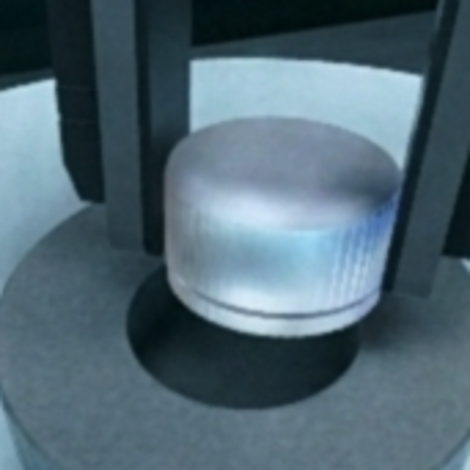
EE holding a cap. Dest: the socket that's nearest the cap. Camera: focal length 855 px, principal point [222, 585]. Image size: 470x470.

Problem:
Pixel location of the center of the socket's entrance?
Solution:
[244, 320]
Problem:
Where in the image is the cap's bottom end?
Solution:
[274, 276]
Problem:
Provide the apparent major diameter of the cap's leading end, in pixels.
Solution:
214
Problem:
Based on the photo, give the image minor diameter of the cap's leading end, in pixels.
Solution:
112
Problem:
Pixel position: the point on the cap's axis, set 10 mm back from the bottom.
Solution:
[281, 212]
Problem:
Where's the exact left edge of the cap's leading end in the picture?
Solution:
[167, 268]
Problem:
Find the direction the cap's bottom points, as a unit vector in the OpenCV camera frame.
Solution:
[-0.05, 0.65, 0.76]
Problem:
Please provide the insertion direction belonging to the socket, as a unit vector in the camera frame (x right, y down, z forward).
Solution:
[-0.01, 0.51, 0.86]
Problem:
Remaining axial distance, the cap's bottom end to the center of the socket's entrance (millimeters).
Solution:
3 mm
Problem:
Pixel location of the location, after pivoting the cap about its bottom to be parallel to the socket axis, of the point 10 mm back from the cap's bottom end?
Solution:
[278, 218]
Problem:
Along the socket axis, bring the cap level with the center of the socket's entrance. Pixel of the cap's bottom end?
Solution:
[273, 293]
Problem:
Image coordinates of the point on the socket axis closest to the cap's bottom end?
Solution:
[245, 304]
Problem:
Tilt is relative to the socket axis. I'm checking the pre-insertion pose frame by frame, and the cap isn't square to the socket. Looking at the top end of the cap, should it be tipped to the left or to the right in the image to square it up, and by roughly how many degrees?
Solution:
To the left, about 2°
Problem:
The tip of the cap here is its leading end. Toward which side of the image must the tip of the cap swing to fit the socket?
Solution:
Right
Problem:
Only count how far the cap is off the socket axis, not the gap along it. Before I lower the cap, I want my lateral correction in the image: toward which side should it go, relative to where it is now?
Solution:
The left.
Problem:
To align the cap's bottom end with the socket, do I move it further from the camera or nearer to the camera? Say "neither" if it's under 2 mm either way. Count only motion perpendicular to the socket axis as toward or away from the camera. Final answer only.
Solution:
nearer
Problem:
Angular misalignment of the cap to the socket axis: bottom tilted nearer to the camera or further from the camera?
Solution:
nearer
